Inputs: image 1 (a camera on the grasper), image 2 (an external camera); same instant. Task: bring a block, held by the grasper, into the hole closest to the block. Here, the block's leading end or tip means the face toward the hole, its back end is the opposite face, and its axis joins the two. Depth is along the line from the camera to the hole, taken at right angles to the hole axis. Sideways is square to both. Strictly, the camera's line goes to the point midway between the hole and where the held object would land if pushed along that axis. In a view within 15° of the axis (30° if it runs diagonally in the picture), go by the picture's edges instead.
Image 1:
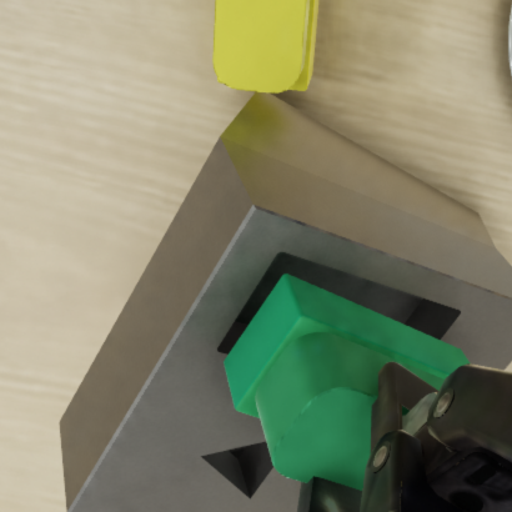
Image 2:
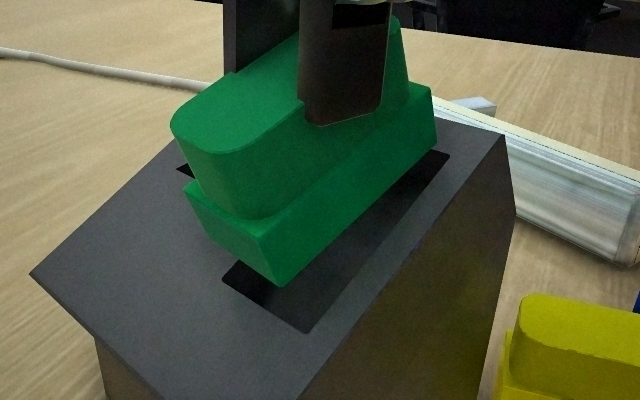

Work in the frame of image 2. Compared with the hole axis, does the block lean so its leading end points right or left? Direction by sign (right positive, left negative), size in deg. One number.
-6
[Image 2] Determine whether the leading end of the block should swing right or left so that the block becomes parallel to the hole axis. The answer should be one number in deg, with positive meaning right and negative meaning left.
6
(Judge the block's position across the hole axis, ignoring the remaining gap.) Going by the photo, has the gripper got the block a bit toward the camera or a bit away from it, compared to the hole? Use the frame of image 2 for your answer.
A bit away from the camera, 2.7 mm.
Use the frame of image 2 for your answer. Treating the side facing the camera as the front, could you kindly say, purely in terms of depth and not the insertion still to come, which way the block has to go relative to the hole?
Toward the front
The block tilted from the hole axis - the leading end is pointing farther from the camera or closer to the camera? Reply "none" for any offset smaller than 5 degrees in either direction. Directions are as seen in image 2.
none
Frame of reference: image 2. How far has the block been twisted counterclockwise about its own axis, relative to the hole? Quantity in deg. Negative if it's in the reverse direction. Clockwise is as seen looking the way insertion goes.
-3
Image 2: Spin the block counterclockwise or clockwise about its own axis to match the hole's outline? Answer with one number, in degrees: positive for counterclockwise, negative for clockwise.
3
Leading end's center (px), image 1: (348, 356)
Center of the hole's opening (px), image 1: (345, 330)
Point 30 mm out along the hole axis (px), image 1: (385, 405)
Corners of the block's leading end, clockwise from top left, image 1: (284, 272), (463, 350), (400, 426), (221, 363)
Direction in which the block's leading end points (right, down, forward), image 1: [-0.24, -0.50, 0.83]
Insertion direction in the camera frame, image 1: [-0.31, -0.56, 0.77]
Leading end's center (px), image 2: (325, 188)
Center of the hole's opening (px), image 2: (336, 217)
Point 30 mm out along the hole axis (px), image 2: (300, 142)
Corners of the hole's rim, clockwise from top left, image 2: (359, 127), (452, 155), (306, 336), (219, 279)
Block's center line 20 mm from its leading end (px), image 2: (307, 132)
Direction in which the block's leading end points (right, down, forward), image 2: [0.23, 0.71, 0.67]
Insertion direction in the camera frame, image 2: [0.33, 0.65, 0.69]
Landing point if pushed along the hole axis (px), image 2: (335, 210)
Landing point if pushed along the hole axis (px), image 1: (336, 333)
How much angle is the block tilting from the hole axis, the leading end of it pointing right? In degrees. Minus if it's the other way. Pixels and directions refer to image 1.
2
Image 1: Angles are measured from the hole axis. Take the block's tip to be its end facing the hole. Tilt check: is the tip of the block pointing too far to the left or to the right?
right
